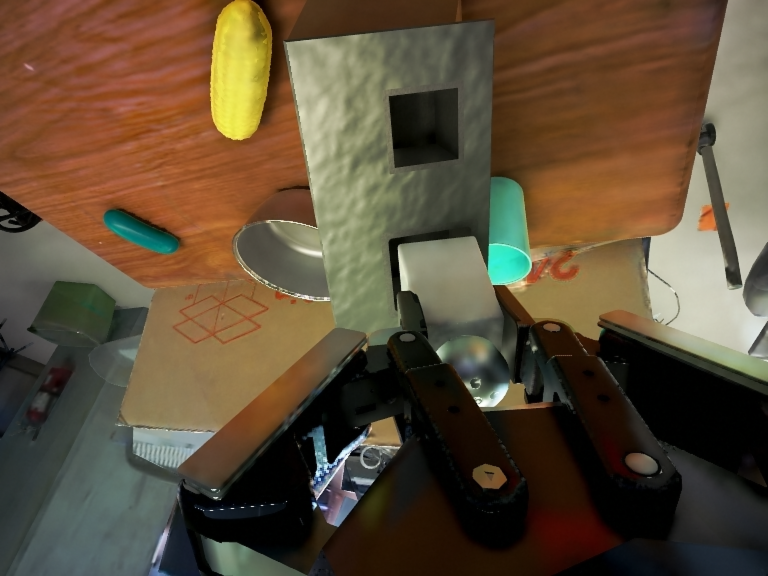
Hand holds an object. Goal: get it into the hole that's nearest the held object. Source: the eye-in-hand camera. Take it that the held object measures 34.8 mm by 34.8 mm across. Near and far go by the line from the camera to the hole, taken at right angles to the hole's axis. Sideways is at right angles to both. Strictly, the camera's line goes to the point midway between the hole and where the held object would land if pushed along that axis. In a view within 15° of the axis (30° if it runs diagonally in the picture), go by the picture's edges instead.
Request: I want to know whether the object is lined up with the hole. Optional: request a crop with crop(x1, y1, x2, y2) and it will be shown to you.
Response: crop(310, 160, 580, 430)
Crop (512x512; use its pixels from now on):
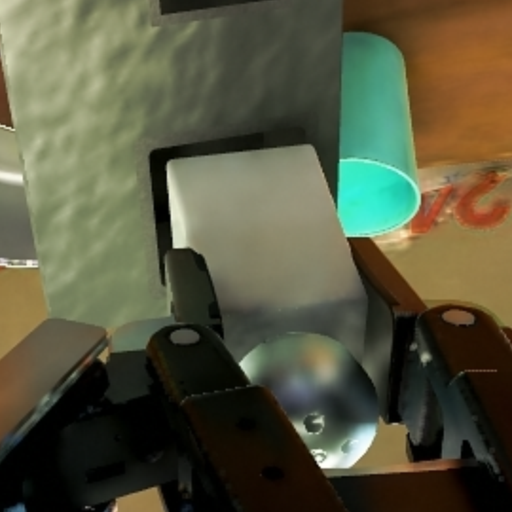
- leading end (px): (241, 214)
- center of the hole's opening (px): (231, 209)
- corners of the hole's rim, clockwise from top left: (147, 150), (305, 125), (305, 262), (161, 288)
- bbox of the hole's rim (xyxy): [147, 125, 305, 288]
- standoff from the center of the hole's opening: 3.2 mm
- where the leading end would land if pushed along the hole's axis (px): (238, 208)
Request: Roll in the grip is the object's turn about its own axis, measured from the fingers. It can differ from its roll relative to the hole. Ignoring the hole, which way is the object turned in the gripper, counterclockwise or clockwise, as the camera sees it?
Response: It's turned counterclockwise in the gripper.
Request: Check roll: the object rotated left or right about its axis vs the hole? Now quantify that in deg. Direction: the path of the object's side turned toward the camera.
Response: 0°
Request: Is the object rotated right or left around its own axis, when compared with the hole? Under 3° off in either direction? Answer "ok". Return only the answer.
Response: ok
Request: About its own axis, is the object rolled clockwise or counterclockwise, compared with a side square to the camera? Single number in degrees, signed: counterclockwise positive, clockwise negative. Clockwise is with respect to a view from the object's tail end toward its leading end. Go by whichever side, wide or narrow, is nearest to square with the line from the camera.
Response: -13
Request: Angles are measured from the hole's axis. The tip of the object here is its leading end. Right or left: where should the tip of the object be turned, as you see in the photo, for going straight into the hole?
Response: left
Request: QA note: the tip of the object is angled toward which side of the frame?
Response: Right
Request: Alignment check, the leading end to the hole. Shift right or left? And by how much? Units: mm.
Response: left, 1.6 mm
